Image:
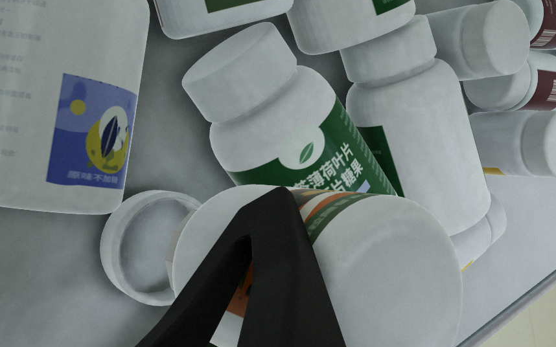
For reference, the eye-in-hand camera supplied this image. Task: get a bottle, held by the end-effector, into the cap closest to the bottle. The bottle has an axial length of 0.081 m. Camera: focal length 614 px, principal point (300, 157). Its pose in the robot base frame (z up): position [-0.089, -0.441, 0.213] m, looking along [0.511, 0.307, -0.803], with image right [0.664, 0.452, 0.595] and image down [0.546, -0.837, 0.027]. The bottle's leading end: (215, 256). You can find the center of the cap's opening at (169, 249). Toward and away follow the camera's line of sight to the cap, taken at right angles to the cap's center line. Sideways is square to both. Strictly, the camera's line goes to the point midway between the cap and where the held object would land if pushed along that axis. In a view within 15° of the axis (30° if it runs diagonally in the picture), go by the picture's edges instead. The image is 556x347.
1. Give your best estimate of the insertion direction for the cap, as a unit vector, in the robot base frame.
[0.00, 0.00, -1.00]

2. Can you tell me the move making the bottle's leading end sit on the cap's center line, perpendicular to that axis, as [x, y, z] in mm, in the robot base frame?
[-2.1, -3.1, 0.0]

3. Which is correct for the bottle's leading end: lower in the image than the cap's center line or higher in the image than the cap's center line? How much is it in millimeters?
2.6 mm higher

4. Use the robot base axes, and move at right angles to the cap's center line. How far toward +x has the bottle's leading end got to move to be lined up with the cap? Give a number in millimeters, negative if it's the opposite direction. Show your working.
Move toward the bottom of the picture ≈ 2.6 mm, along [0.20, -0.98, 0.00]
Move further from the camera ≈ -2.7 mm, along [0.98, 0.20, 0.00]
x: 2.6 × 0.2 + -2.7 × 0.98 = -2.1 mm
Answer: -2.1

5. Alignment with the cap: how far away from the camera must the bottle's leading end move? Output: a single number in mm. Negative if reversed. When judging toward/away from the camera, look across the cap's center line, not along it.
-2.7

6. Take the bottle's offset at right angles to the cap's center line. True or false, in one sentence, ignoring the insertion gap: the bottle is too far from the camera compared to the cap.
True, it is too far from the camera.

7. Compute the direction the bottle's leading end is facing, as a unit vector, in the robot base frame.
[0.02, -0.01, -1.00]

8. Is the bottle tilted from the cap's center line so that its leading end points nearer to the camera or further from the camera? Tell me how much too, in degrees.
1° further

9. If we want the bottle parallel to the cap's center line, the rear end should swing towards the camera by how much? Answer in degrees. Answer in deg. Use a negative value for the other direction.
-1
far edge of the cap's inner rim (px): (212, 263)
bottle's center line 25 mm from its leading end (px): (257, 268)
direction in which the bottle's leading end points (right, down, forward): [-0.58, -0.01, 0.81]
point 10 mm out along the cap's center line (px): (182, 253)
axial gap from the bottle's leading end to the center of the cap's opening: 26.8 mm
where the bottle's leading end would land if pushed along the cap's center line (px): (178, 244)
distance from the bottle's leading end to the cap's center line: 3.8 mm
